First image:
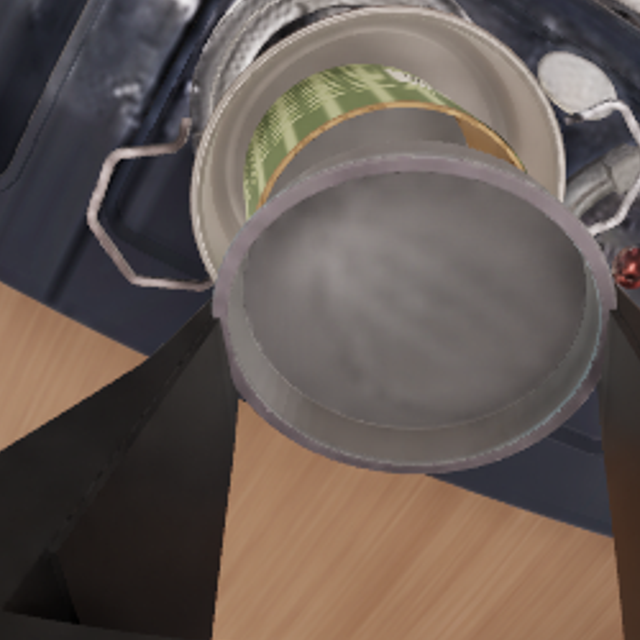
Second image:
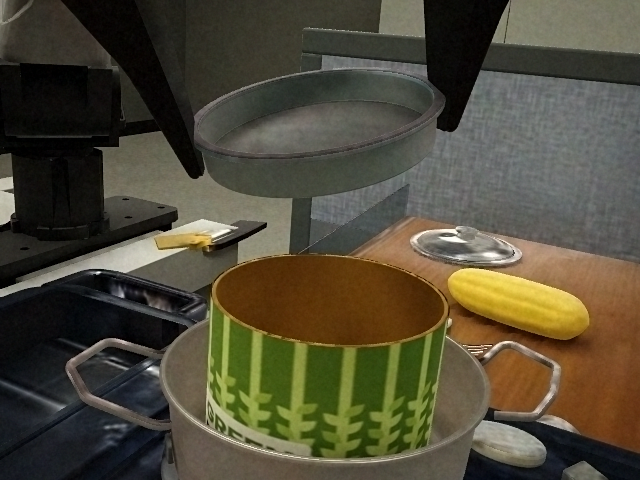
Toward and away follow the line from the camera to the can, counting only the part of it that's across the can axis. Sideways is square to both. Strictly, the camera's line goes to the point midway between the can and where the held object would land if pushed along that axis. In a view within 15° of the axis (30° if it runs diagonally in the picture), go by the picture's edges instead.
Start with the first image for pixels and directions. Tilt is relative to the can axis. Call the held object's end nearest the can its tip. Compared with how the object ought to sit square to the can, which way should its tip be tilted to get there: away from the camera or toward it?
Away from the camera
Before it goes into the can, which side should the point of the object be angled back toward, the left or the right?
It should be angled back toward the left.
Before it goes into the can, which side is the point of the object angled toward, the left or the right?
It's angled toward the right.
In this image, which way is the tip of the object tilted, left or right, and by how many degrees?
Right, 16 degrees
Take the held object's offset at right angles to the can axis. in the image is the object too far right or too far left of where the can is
too far left
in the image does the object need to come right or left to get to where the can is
right
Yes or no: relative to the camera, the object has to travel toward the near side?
No
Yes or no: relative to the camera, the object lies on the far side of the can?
No
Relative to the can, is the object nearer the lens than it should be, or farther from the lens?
Nearer
